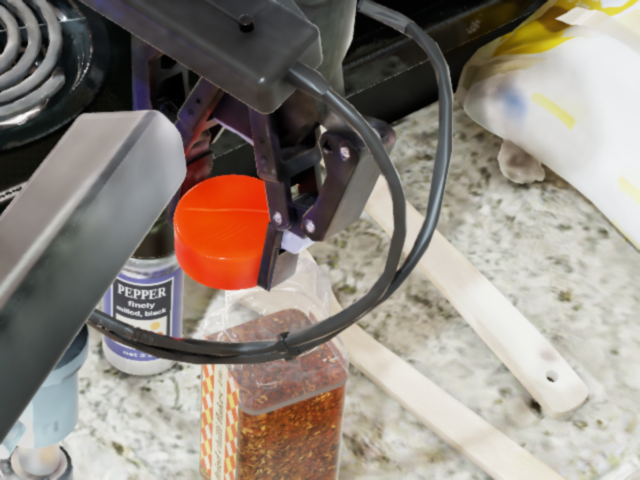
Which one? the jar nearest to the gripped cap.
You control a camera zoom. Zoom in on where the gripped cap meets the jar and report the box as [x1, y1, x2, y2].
[30, 90, 330, 390]
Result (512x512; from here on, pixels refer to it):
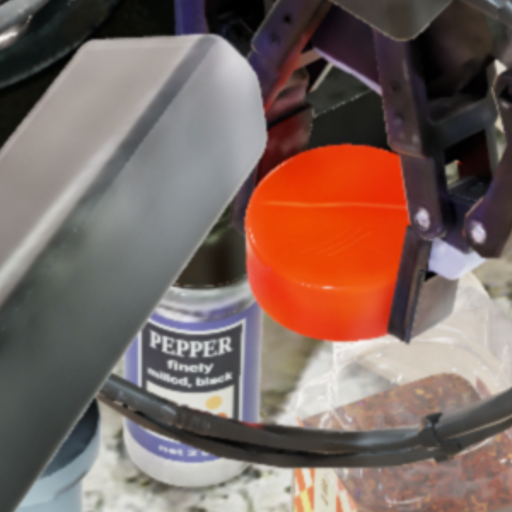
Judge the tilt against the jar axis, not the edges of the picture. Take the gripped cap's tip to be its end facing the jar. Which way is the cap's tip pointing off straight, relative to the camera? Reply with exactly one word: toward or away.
away
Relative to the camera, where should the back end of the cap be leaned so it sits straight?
Away from the camera
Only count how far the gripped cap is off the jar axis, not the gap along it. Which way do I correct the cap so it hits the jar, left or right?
right
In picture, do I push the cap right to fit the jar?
Yes
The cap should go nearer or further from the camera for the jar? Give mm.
Nearer, 19.9 mm.
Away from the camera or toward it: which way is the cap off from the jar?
away
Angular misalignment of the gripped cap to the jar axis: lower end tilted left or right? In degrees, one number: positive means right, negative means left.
+3.8
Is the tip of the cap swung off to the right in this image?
Yes.
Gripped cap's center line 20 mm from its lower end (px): (346, 219)
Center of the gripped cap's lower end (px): (348, 268)
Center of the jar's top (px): (424, 338)
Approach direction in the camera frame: [-0.07, 0.73, 0.68]
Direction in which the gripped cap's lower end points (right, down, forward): [0.00, 0.67, 0.74]
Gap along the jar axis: 5.9 mm
